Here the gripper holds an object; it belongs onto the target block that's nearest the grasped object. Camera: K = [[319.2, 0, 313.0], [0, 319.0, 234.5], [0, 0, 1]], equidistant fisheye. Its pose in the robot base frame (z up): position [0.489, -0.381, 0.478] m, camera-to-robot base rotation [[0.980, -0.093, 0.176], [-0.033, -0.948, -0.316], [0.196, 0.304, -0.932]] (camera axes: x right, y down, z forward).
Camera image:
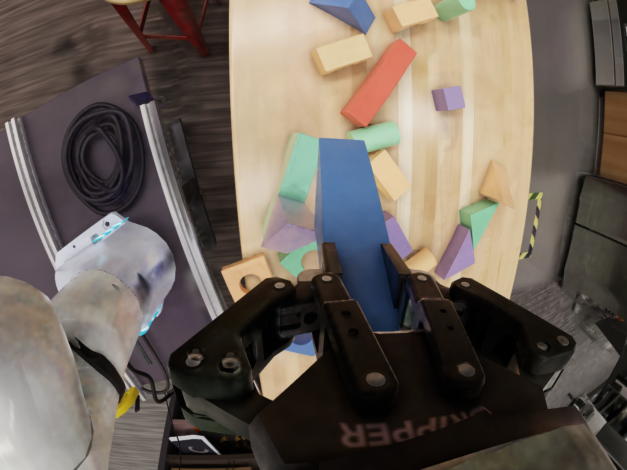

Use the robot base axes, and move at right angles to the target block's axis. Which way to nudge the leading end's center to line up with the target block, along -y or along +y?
-y
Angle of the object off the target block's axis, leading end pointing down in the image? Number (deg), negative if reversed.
-2.8
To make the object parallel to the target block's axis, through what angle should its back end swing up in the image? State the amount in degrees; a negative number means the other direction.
2.8
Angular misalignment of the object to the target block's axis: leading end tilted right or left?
right
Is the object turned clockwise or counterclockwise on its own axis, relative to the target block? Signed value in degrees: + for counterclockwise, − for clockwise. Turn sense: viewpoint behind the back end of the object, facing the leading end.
16.3
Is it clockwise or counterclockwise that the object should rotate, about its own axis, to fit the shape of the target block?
clockwise
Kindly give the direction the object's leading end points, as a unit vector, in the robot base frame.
[0.16, 0.04, -0.99]
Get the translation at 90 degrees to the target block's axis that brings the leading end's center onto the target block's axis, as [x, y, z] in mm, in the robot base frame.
[-4.7, -2.1, 0.0]
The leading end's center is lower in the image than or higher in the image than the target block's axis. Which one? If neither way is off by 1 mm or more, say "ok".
higher
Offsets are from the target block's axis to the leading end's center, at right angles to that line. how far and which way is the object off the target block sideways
5 mm right
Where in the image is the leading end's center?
[338, 184]
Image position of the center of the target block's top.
[302, 167]
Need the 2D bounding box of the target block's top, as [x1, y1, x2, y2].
[278, 132, 326, 202]
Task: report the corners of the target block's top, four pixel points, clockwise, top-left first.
[298, 132], [326, 141], [305, 202], [278, 194]
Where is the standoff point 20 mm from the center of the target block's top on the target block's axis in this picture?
[304, 169]
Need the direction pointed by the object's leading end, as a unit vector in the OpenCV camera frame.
[-0.04, -0.36, 0.93]
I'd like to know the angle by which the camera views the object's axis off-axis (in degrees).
13.6 deg
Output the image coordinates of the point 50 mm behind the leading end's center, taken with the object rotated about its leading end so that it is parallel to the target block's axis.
[358, 196]
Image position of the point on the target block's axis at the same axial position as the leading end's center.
[332, 187]
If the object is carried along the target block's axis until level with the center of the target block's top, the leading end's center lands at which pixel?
[305, 166]
